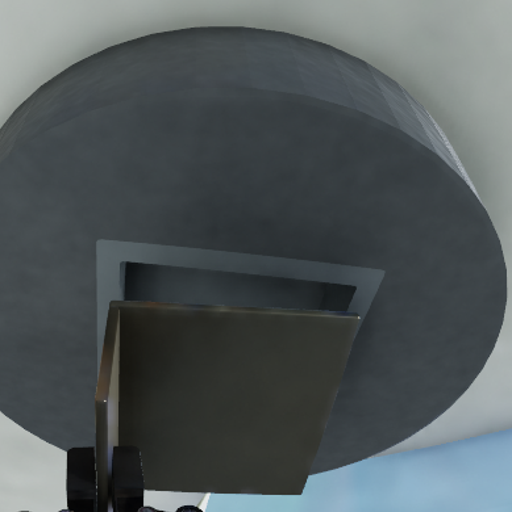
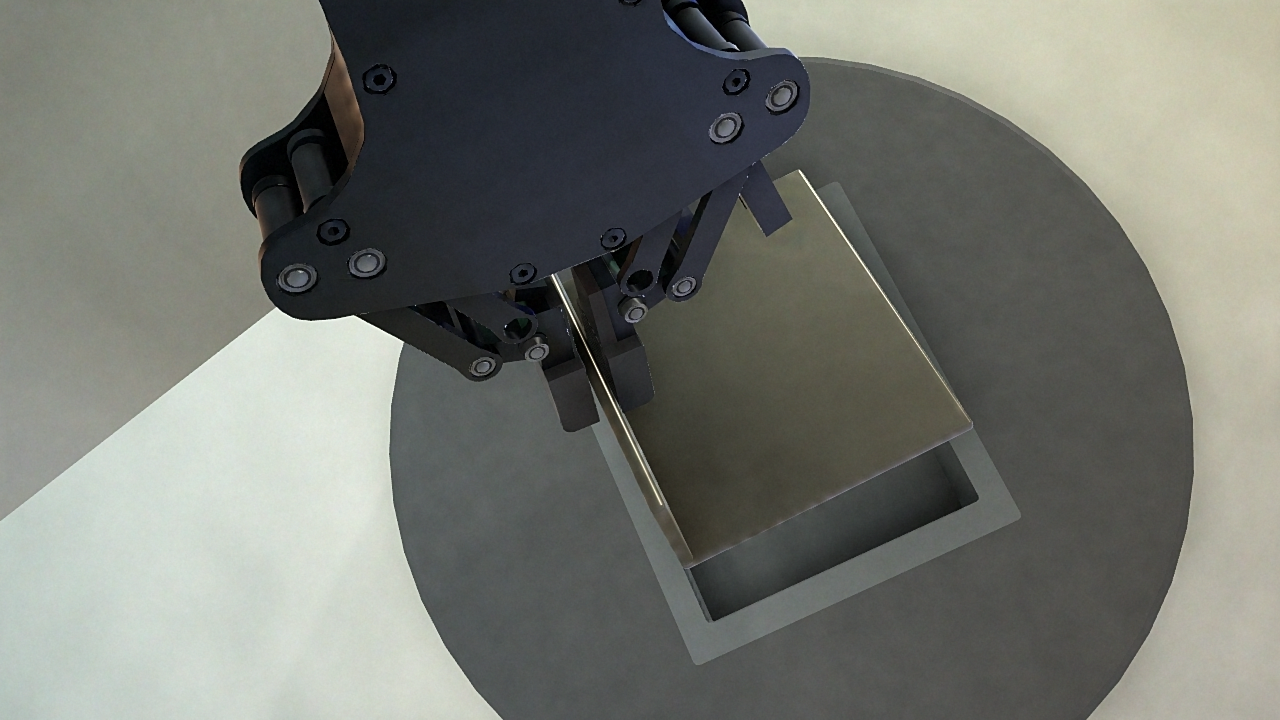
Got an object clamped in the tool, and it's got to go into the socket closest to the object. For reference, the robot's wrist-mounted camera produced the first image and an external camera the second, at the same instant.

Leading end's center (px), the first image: x=221, y=409
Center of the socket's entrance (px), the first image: x=221, y=358
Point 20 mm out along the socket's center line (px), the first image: x=220, y=405
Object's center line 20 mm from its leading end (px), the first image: x=224, y=457
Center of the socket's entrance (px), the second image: x=770, y=411
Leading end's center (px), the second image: x=747, y=356
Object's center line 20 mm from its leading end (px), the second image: x=738, y=315
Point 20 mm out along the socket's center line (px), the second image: x=769, y=395
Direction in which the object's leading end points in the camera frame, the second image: [0.19, 0.44, 0.88]
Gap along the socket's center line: 27.7 mm
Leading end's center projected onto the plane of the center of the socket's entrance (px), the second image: x=750, y=382
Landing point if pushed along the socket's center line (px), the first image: x=222, y=341

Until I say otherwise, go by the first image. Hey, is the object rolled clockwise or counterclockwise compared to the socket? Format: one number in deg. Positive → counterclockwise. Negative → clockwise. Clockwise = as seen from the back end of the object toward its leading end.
2

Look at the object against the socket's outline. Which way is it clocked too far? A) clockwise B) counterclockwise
B

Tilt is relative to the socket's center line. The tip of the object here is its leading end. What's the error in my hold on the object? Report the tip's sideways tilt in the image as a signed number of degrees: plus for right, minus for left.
-4°

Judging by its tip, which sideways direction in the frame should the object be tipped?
Right

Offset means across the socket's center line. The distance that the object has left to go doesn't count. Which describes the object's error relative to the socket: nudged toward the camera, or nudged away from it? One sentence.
It's nudged toward the camera.

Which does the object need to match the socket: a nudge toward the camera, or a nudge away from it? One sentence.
It needs a nudge away from the camera.

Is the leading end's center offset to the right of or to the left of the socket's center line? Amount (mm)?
Right, 0.2 mm

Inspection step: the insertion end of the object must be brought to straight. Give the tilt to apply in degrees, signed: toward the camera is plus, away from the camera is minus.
12°

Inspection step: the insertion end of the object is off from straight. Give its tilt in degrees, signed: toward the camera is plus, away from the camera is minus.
-12°

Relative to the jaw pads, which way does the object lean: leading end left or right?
Right

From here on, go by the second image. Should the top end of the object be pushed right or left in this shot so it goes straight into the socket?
Right.

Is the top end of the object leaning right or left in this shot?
Left.
